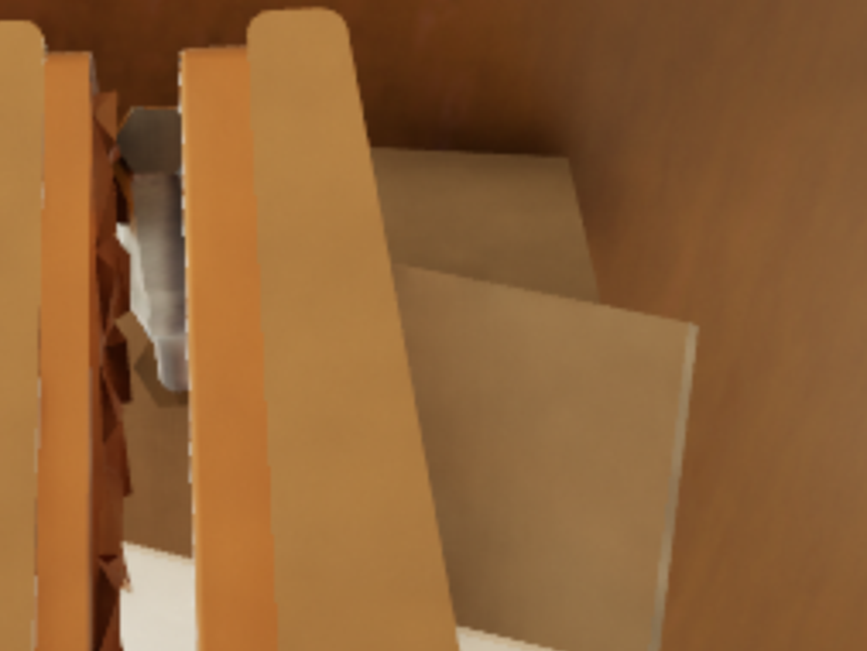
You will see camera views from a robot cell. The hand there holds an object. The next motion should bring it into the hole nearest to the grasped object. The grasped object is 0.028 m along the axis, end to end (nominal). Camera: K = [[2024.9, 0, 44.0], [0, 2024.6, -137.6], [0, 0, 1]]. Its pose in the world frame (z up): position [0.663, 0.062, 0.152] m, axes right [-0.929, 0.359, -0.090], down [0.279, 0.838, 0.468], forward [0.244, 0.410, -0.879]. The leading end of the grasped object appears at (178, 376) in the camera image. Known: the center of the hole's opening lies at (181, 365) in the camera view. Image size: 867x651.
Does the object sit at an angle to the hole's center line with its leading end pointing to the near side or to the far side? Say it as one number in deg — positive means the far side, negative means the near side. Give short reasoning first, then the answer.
Leading end at (178, 376)
20 mm back along its center line: (162, 219)
If it were straight, that would be at (138, 226)
The difference has a component of 1.4 px to the far side
At about 18.82 px/mm, that's 1.4 / 18.82 = 0.1 mm
Its rear end leans asin(0.1 / 20) = 0° that way
=> 0

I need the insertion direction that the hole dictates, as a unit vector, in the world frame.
[0.21, 0.86, -0.46]

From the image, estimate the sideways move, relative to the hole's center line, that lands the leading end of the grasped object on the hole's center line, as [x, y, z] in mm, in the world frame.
[0.1, -1.4, -2.6]

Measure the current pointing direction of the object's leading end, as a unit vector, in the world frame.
[0.27, 0.85, -0.44]

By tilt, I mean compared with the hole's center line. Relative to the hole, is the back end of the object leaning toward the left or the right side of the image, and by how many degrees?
Toward the right side, 4 degrees

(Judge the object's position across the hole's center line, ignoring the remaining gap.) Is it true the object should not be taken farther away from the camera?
No

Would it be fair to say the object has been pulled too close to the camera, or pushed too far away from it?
pulled

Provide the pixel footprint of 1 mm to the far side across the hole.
16.0

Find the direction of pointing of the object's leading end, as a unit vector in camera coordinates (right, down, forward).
[0.09, 0.59, 0.80]

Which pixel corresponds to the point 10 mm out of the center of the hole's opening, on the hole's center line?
(163, 299)

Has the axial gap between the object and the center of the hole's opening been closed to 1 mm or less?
No

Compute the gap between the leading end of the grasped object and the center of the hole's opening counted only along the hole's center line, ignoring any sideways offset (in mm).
6.0

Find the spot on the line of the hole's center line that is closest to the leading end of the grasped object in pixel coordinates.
(171, 327)

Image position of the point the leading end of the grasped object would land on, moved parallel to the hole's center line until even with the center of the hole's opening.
(188, 413)
